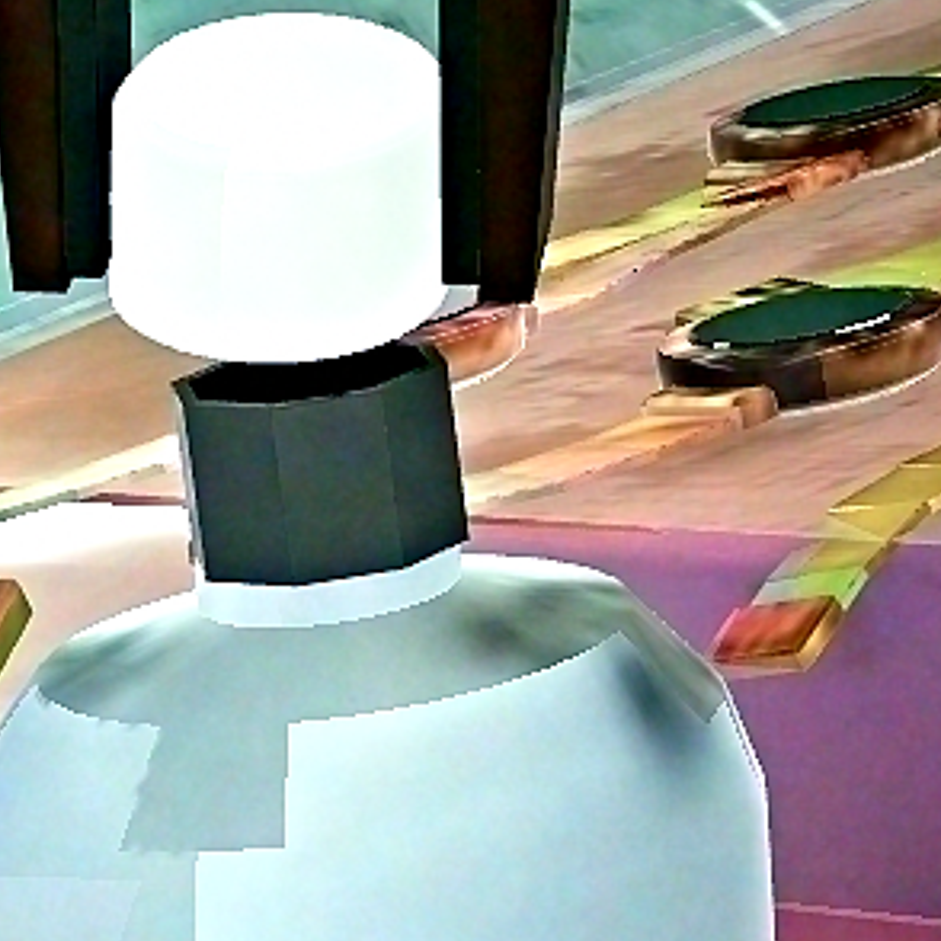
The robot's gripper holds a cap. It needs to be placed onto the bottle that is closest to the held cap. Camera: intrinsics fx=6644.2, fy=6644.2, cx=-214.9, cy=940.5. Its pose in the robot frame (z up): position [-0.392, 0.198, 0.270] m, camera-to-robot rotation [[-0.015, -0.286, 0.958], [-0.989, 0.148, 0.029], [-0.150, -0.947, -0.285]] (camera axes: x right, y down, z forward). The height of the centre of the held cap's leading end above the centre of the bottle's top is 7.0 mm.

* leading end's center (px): (278, 281)
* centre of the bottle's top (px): (305, 372)
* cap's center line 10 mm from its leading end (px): (276, 172)
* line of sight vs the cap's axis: 62°
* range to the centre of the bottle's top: 54.9 cm
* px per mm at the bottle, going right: 12.2
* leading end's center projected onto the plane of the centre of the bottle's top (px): (289, 363)
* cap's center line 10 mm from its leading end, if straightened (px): (262, 162)
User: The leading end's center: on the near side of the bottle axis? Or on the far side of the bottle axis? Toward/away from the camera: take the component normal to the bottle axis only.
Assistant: far side
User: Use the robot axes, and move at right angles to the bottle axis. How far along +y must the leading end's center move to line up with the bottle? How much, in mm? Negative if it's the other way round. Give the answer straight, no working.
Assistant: -1.0
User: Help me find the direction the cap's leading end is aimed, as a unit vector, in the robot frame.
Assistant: [0.29, 0.08, -0.95]
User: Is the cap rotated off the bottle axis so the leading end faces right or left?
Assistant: left
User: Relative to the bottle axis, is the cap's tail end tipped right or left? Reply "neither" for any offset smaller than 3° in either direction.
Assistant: right
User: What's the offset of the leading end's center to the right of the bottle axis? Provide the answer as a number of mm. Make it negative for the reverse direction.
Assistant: -1.2
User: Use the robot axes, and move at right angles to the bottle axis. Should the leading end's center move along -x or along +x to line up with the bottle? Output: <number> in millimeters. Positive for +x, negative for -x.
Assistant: -4.3
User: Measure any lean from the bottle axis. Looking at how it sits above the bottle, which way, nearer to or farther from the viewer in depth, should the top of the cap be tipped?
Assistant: Away from the viewer
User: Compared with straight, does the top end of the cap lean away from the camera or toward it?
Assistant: toward
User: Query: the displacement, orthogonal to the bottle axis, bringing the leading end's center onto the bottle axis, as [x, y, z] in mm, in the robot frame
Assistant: [-4.3, -1.0, 0.0]
